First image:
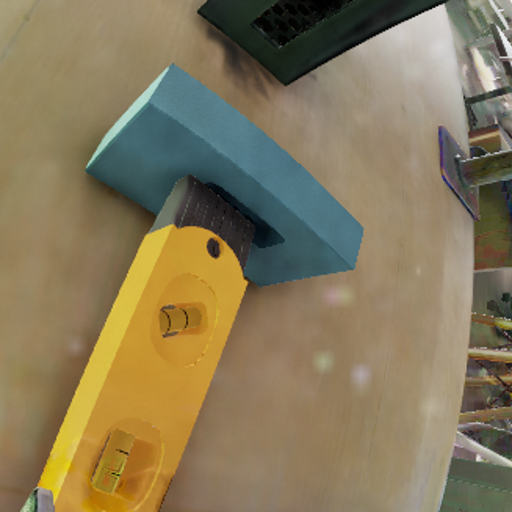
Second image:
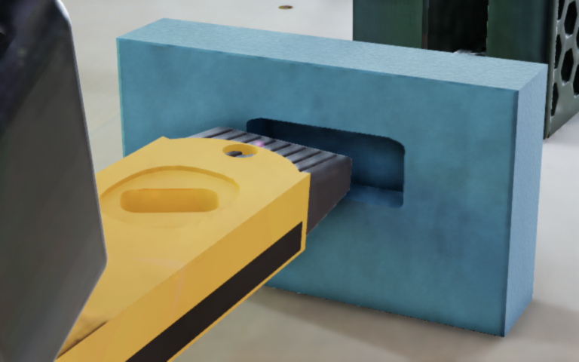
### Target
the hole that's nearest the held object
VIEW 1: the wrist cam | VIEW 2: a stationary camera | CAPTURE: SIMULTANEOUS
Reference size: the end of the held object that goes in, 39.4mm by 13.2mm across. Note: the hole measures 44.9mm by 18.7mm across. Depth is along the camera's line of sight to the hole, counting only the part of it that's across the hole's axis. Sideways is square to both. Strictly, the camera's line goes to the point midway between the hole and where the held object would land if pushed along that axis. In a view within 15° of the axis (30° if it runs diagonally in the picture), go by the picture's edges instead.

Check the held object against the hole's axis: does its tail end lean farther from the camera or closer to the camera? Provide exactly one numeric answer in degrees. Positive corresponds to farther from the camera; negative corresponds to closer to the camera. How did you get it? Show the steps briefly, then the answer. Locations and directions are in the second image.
Leading end at (284, 156)
50 mm back along its center line: (185, 224)
If it were straight, that would be at (186, 224)
The difference has a component of 0.1 px farther from the camera
At about 3.41 px/mm, that's 0.1 / 3.41 = 0.0 mm
Its tail end leans asin(0.0 / 50) = 0° that way
Answer: 0
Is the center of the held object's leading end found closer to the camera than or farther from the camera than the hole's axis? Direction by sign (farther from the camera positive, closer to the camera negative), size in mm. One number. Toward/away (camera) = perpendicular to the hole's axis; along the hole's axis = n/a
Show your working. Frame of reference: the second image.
The second image: leading end at (284, 156), hole at (323, 161)
The first image: leading end at (218, 202), hole at (238, 216)
Let g be the gap along the axis, d the offset away from the second image's camera, and s the offset downward in the second image
s ≈ -6.8 mm
In the second image it looks 7.3 mm out along the axis: 0.53 g + 0.85 d + 0.02 s = 7.3
In the first image it looks -2.6 mm out along the axis: 0.84 g + 0.11 d + 0.53 s = -2.6
Solving: g = 0.1 mm, d = 8.7 mm
Answer: 8.7
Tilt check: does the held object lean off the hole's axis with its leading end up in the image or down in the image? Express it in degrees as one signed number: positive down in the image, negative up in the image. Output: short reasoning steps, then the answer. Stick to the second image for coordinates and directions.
Leading end at (284, 156)
50 mm back along its center line: (185, 224)
If it were straight, that would be at (186, 224)
The difference has a component of 0.5 px up in the image
At about 4.35 px/mm, that's 0.5 / 4.35 = 0.1 mm
Its tail end leans asin(0.1 / 50) = 0° that way
Answer: 0
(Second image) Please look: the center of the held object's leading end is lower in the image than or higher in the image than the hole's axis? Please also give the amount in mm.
6.8 mm higher
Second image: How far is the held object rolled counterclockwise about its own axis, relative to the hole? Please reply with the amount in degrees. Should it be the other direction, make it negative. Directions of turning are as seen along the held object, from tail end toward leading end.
-4
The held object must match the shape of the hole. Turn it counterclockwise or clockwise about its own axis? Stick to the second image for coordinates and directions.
counterclockwise
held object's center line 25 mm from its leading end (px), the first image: (199, 249)
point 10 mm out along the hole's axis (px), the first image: (231, 234)
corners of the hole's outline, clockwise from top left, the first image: (186, 194), (211, 179), (288, 241), (260, 249)
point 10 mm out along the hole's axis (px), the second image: (306, 174)
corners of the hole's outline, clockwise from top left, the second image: (245, 115), (404, 139), (403, 209), (247, 181)
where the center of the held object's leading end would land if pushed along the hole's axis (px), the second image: (284, 156)
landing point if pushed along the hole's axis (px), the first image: (218, 202)
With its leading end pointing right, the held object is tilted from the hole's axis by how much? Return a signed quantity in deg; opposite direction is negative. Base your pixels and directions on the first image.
0
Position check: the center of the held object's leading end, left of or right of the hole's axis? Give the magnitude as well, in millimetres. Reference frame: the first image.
10.1 mm left
